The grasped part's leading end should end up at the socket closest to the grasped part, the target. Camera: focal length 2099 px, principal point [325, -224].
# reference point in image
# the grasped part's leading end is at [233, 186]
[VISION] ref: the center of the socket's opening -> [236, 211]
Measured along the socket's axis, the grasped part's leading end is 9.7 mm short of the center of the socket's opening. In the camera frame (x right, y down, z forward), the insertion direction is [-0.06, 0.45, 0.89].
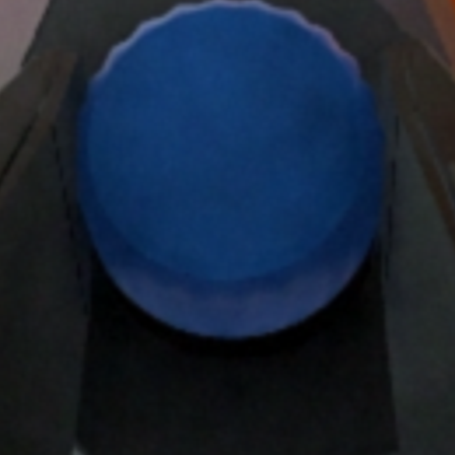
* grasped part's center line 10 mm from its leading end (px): [228, 149]
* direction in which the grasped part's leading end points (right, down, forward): [-0.01, 0.43, 0.90]
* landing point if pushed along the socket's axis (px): [230, 221]
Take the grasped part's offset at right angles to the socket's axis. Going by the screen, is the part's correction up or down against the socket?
The correction is up on the screen.
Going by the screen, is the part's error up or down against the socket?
The error is down on the screen.
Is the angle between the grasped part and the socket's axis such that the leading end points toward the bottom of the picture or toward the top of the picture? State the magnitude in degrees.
1 deg up
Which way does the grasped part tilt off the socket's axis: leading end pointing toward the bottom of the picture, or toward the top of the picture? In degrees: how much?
1 deg up
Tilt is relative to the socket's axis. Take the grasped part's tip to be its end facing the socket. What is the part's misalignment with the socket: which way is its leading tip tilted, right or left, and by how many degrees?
Right, 3 degrees
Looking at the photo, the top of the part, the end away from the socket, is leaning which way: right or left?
left
